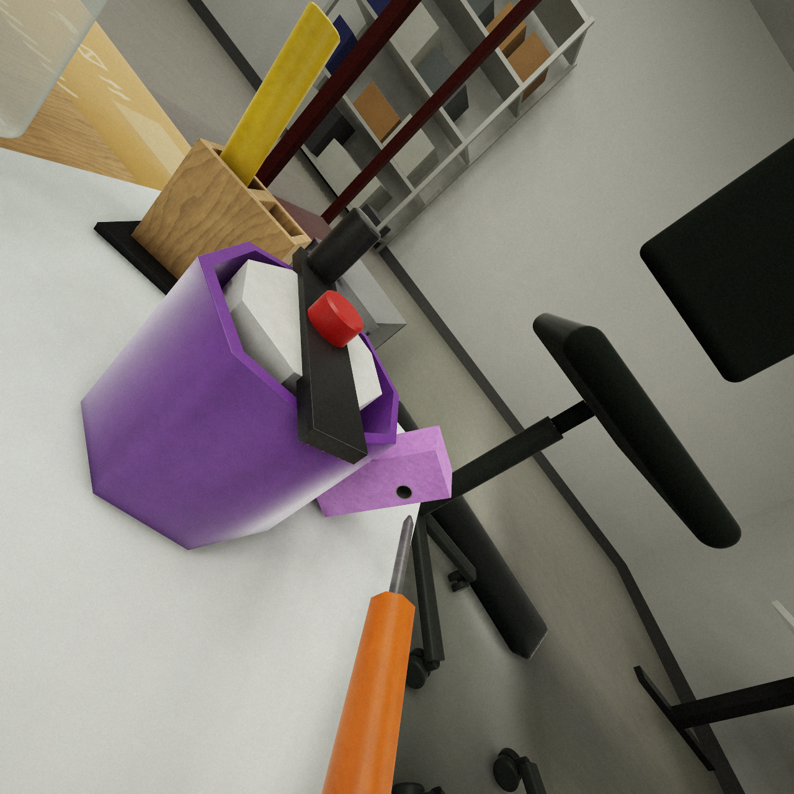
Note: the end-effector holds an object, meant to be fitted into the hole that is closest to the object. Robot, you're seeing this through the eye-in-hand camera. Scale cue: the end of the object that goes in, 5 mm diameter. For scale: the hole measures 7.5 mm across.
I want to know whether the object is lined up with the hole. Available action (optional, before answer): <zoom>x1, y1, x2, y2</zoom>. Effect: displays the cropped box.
<zoom>350, 470, 450, 570</zoom>
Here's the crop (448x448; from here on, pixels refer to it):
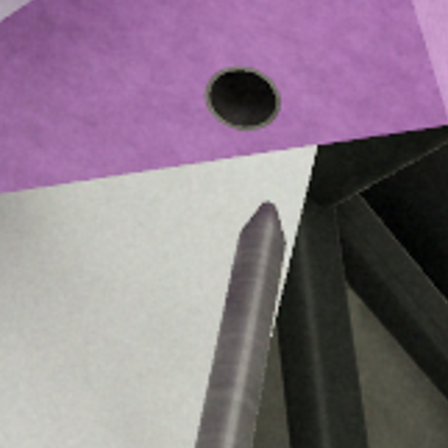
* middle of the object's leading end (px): [268, 205]
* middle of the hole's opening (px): [242, 98]
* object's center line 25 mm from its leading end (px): [231, 401]
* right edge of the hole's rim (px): [275, 106]
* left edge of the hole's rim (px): [209, 90]
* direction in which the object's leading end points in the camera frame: [0.17, -0.42, 0.89]
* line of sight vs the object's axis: 44°
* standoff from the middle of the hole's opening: 11 mm
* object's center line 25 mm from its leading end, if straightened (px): [233, 388]
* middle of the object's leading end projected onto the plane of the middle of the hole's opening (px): [281, 142]

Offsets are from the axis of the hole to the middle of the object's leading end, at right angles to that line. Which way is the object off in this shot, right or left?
It's off to the right.

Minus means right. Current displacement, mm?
-5 mm

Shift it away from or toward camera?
Toward

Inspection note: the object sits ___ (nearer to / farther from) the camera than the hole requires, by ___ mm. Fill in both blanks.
Farther from, 5 mm

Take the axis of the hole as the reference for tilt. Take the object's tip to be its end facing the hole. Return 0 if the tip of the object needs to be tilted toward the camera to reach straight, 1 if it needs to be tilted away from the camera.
1

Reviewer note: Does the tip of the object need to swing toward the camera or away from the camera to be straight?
The tip needs to swing 4° away from the camera.
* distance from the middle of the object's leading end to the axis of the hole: 7 mm
